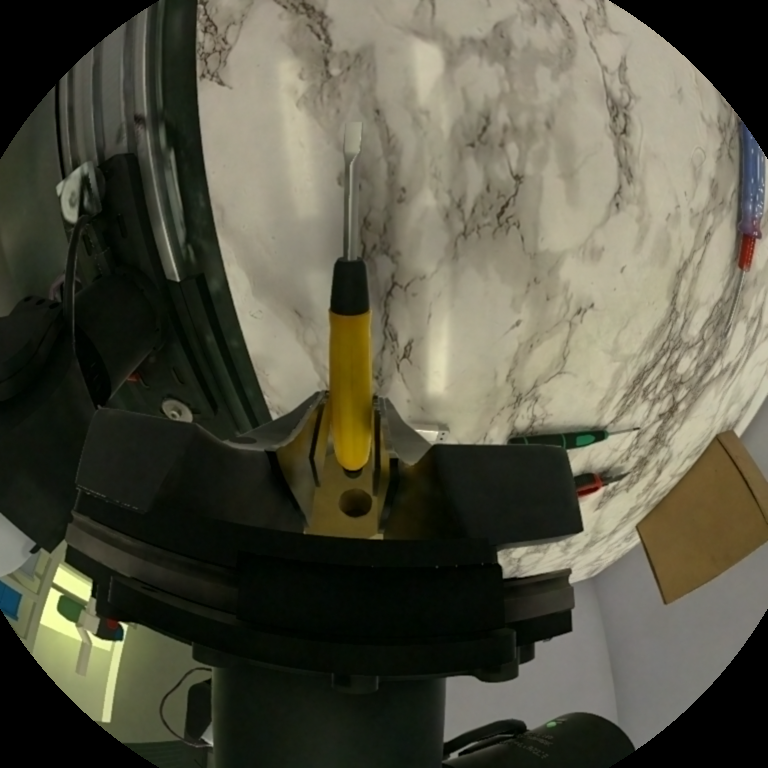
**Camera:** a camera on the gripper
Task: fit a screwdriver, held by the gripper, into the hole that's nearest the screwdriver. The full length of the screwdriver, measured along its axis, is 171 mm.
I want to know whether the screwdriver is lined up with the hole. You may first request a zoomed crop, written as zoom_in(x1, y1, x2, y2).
zoom_in(260, 360, 470, 570)
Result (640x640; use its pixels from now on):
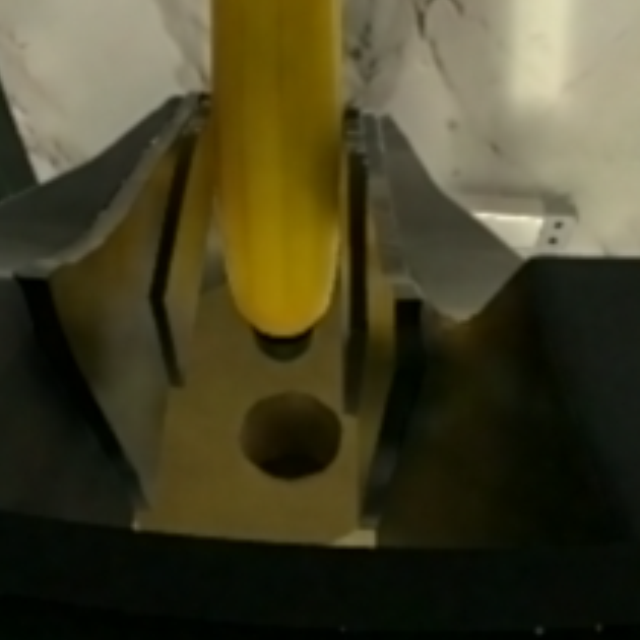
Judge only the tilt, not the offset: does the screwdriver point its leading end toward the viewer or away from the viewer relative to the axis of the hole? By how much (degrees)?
1.0° toward
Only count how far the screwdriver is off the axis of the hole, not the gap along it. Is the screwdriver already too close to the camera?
No
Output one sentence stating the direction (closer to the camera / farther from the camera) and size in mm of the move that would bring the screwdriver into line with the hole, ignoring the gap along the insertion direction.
Move it 3 mm closer to the camera.
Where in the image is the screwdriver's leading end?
[284, 346]
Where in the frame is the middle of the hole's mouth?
[290, 434]
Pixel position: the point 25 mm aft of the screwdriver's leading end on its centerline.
[281, 263]
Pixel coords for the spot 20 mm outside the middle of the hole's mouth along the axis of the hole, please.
[289, 386]
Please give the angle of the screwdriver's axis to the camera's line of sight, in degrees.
35.8
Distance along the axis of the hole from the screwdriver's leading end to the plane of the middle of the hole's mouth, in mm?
29 mm
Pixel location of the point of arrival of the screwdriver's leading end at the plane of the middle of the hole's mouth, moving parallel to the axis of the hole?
[287, 421]
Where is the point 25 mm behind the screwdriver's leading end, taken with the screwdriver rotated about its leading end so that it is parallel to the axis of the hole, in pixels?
[281, 265]
